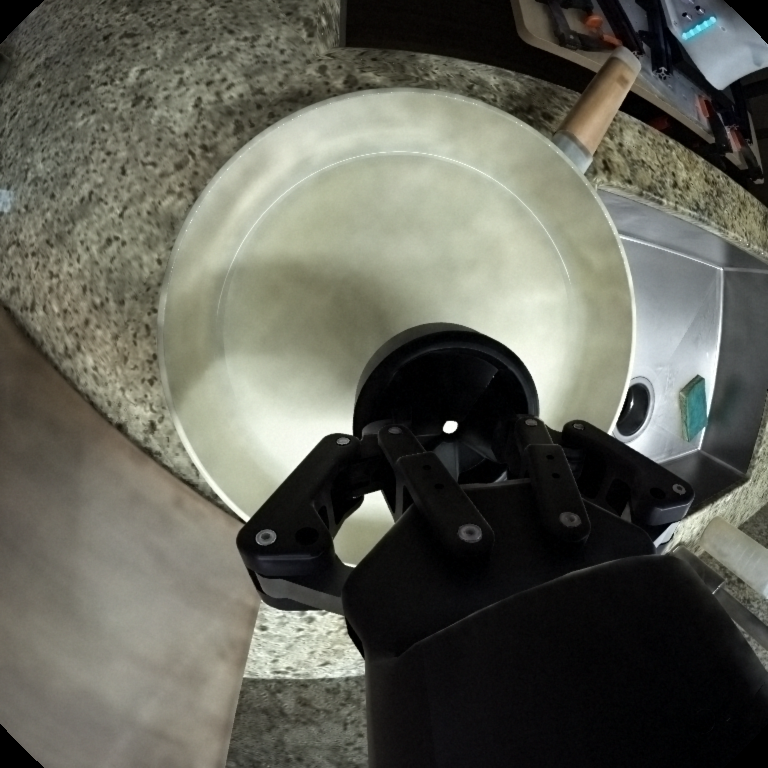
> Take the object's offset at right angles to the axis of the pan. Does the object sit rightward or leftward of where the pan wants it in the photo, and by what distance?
Leftward, 1 mm

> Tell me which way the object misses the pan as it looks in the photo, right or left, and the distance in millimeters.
Left, 1 millimeter

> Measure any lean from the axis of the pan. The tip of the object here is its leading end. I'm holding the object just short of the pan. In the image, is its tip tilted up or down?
Up

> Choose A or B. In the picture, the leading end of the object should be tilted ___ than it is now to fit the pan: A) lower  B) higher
A

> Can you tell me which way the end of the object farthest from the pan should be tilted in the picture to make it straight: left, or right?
Right

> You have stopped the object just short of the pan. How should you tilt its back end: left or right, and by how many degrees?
Right, 6°

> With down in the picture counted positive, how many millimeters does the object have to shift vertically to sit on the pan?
-27 mm

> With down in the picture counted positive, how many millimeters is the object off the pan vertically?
27 mm
